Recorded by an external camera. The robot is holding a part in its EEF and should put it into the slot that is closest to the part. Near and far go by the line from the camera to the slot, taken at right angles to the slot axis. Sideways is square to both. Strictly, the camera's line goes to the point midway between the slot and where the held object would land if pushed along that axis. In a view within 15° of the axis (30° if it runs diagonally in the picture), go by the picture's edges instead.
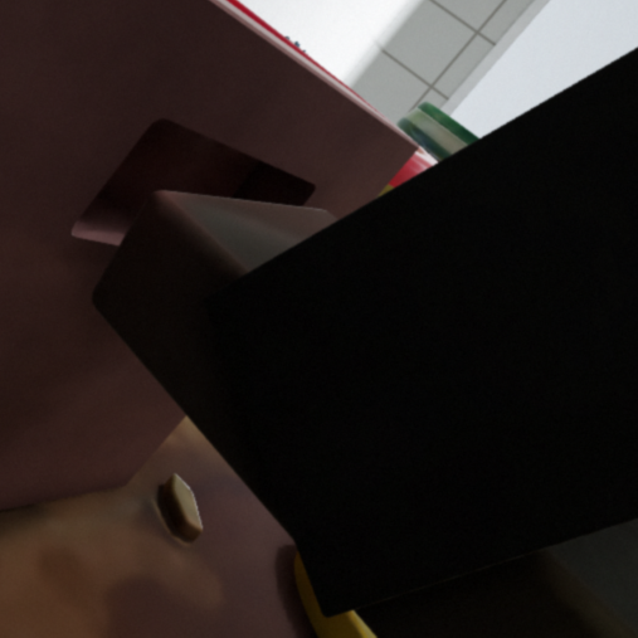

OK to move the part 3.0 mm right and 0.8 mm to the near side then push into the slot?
Not yet. Swing the part's back end 4 degrees left, pivoting on its leading end. Roll it 7 degrees clockwise, as seen from its back end. Then make that move, and push it straight in.
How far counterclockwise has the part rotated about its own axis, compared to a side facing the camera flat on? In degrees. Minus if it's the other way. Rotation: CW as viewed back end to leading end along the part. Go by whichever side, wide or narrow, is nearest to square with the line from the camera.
22
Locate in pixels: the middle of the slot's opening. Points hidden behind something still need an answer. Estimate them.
(211, 207)
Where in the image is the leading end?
(218, 245)
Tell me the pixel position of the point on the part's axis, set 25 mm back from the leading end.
(345, 364)
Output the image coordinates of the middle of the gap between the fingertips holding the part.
(391, 421)
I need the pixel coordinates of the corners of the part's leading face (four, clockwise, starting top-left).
(146, 181), (325, 206), (269, 289), (80, 294)
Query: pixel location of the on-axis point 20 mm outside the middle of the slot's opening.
(301, 302)
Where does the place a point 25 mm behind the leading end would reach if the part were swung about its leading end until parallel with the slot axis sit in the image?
(337, 374)
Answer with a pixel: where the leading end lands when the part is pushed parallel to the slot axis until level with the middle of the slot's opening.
(198, 223)
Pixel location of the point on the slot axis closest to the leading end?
(231, 229)
